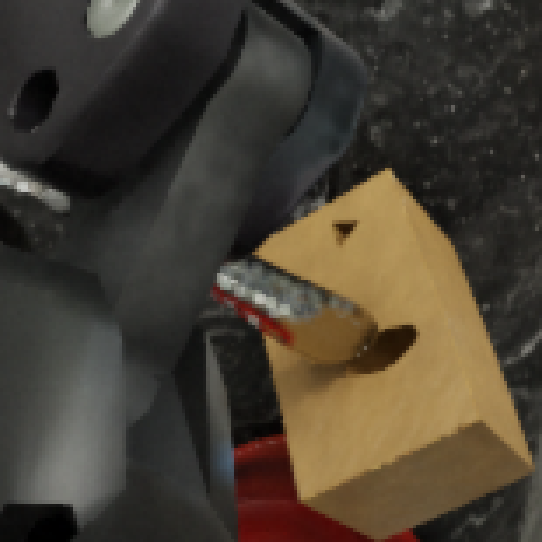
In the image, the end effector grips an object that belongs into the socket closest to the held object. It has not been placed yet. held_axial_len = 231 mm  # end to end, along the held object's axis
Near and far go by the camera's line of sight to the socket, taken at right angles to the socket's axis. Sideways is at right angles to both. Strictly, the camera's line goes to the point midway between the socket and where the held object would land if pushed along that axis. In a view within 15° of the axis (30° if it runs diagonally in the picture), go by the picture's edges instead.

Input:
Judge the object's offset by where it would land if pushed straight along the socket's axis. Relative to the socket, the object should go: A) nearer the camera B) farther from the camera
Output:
A

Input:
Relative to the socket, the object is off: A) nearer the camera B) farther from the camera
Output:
B

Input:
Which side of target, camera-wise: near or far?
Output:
Far.

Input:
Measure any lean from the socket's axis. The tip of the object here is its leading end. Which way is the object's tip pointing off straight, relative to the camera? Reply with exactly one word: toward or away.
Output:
toward

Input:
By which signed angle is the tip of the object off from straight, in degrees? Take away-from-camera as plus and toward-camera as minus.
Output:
-2°

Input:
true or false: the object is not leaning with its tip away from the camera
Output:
true

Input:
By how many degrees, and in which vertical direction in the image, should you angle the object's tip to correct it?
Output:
6° down

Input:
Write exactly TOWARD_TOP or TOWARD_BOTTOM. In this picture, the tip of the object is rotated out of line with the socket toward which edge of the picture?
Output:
TOWARD_TOP
